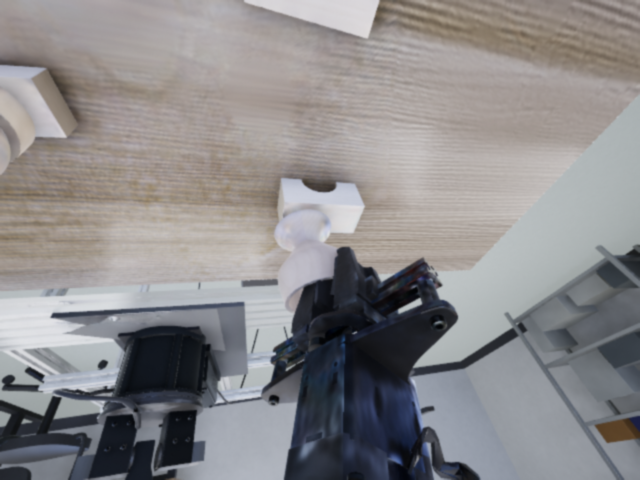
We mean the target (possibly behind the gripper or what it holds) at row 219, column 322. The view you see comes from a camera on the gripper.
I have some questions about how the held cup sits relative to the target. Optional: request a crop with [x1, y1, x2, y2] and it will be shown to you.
[150, 120, 400, 370]
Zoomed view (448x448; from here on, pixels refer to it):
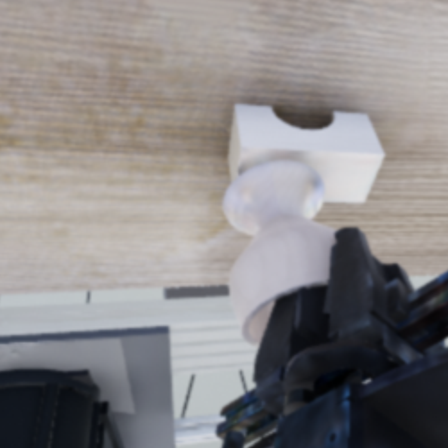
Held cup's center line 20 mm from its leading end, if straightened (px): (280, 231)
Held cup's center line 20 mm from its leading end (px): (284, 232)
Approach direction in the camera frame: [-0.17, -0.73, 0.66]
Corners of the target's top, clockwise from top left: (240, 146), (386, 154), (364, 203), (232, 200)

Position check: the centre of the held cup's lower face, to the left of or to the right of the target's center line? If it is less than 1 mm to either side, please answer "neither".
Left
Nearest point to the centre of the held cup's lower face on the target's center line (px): (310, 184)

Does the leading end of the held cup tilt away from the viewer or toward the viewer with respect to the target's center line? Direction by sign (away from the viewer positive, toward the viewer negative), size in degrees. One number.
-3
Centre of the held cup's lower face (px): (273, 196)
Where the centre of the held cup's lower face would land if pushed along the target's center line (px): (272, 189)
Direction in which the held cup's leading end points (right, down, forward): [-0.25, -0.75, 0.61]

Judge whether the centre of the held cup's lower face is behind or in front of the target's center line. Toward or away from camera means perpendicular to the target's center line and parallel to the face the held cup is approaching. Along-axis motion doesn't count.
Behind

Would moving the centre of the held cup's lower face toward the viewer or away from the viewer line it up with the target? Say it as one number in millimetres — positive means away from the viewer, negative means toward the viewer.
-2.3

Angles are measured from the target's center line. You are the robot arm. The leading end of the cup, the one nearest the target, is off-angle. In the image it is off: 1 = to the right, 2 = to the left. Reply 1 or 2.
2

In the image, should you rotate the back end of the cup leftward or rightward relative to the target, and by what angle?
Leftward, 4°
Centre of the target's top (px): (308, 177)
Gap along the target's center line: 3.9 mm
